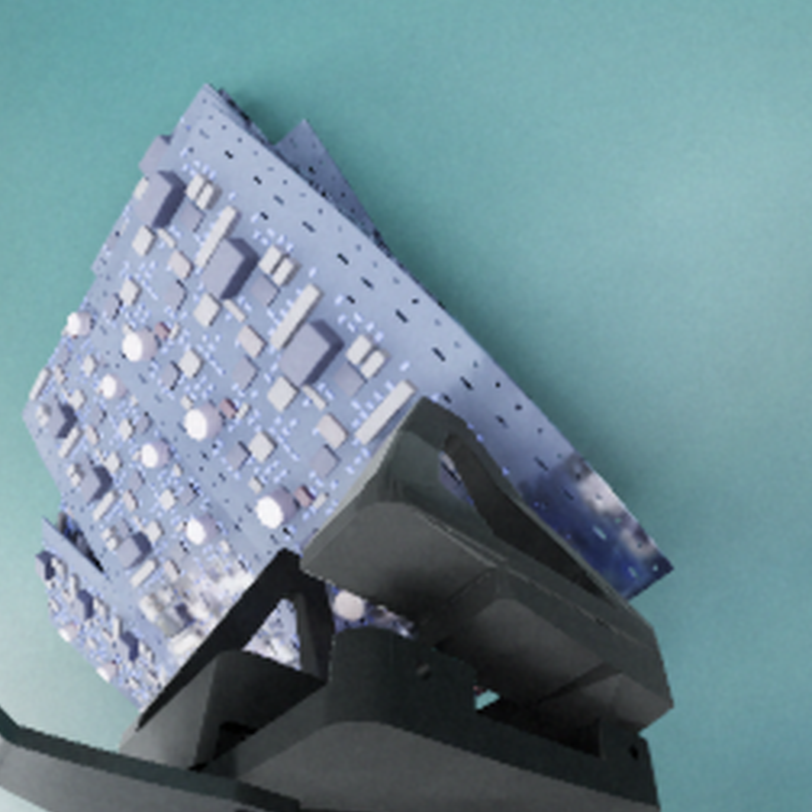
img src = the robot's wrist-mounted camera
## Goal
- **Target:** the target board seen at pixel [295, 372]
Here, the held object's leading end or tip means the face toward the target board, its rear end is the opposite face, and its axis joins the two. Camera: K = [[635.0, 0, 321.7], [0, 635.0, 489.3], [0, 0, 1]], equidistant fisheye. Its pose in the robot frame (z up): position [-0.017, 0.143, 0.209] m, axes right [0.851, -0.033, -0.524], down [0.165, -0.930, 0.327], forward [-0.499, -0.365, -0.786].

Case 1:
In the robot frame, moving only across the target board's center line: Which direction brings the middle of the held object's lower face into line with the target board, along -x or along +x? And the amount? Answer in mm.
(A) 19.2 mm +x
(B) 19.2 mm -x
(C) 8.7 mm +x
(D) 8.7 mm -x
B
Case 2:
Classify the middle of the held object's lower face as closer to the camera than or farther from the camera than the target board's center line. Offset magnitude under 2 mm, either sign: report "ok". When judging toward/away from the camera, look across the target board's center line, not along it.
Closer
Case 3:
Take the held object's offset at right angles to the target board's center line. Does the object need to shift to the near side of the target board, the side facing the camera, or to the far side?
far
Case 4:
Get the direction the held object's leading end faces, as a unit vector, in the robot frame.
[0.02, -0.03, -1.00]
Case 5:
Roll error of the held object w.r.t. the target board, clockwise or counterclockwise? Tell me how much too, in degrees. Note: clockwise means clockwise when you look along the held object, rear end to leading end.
Counterclockwise, 2°
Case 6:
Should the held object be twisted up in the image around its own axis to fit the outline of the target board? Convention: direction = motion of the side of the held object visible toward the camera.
No
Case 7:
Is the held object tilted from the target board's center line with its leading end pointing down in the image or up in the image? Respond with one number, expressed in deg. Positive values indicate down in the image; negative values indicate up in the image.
2
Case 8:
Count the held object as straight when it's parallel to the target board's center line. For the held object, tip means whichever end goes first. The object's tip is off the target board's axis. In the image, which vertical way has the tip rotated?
Down
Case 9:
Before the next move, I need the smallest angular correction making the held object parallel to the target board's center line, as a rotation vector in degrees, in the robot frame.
[2, 1, 0]
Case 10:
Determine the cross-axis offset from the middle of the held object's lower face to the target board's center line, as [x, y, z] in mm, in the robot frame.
[-19.2, 10.4, 0.0]
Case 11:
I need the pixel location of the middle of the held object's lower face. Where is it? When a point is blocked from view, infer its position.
(318, 422)
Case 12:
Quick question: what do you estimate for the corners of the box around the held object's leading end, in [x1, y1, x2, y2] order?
[92, 103, 674, 729]
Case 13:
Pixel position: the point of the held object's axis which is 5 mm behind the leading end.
(308, 425)
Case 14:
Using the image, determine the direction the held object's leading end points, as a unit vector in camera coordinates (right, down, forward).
[0.54, -0.30, 0.79]
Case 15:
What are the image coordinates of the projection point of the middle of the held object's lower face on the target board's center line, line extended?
(263, 382)
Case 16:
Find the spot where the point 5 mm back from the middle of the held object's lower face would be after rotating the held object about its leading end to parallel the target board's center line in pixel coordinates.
(309, 426)
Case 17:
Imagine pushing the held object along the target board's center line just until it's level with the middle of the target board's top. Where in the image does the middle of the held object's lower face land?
(347, 408)
